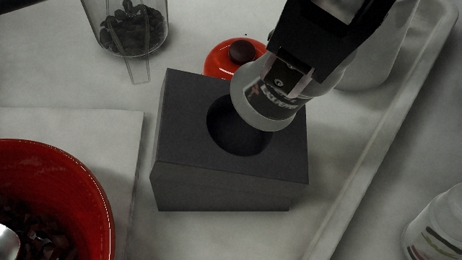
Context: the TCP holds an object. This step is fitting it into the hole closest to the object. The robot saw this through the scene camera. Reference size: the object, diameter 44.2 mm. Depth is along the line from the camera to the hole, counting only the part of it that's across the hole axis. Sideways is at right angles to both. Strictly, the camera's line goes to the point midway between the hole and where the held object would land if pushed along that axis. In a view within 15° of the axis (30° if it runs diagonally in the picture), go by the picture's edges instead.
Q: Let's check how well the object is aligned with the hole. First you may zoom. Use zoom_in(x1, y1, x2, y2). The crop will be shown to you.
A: zoom_in(170, 40, 340, 210)
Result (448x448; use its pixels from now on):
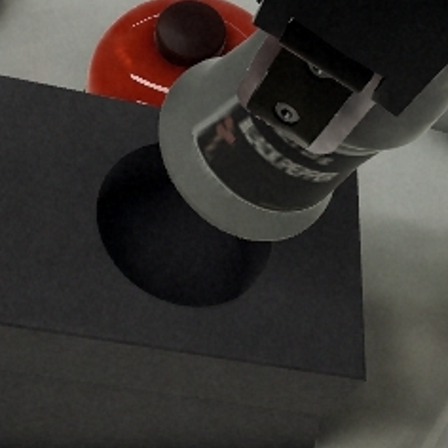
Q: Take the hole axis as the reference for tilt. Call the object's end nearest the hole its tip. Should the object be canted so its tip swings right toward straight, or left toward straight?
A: Right
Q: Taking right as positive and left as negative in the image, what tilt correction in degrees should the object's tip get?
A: 10°
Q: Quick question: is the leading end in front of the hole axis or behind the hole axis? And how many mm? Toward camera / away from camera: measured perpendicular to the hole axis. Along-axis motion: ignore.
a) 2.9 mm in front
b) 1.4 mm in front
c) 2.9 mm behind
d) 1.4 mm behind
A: c
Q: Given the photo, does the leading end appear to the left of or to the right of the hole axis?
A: right
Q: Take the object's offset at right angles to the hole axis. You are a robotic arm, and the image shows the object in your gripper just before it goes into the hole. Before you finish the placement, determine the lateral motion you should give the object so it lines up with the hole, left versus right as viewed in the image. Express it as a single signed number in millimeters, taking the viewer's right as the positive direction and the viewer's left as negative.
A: -2.2 mm
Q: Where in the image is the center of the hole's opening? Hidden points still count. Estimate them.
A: (185, 221)
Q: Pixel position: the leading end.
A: (246, 150)
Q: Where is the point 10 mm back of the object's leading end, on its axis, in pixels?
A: (268, 131)
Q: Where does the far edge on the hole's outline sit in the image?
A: (228, 160)
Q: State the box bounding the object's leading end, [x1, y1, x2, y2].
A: [156, 61, 329, 242]
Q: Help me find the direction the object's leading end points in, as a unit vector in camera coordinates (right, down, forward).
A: [-0.42, 0.34, 0.84]
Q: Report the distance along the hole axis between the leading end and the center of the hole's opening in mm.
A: 34.4 mm
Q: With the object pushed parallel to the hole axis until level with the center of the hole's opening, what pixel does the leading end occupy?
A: (198, 218)
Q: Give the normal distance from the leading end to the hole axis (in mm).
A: 3.6
